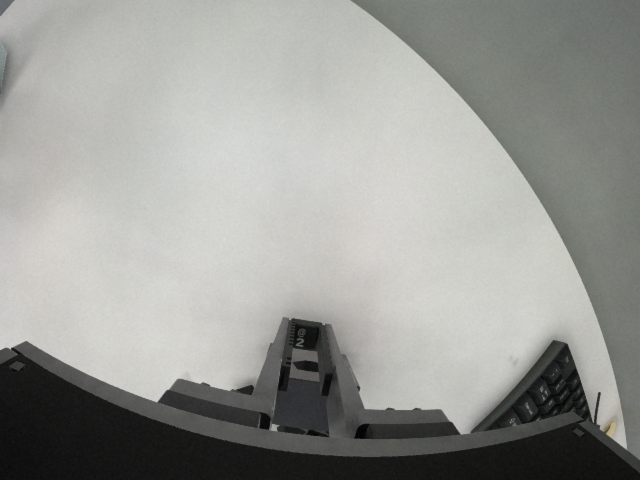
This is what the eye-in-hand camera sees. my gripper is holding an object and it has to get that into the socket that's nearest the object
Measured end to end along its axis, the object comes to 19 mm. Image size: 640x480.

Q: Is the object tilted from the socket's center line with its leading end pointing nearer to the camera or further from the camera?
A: Further
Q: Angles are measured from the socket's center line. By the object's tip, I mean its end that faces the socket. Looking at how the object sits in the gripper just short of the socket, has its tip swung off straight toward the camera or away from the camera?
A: Its tip has swung 4.0° away from the camera.
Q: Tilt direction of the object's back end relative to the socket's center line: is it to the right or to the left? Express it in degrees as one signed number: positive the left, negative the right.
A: 0.4
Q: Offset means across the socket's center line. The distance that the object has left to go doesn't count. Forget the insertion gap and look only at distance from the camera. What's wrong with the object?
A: Too close to the camera.
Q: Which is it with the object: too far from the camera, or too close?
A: Too close to the camera, 8 mm.
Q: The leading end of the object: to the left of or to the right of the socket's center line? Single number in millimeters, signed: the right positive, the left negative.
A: -7
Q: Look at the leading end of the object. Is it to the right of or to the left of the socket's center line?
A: Left
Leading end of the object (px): [302, 350]
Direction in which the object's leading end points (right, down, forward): [-0.17, 0.99, 0.02]
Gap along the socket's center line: 12 mm
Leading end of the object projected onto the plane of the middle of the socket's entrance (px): [298, 368]
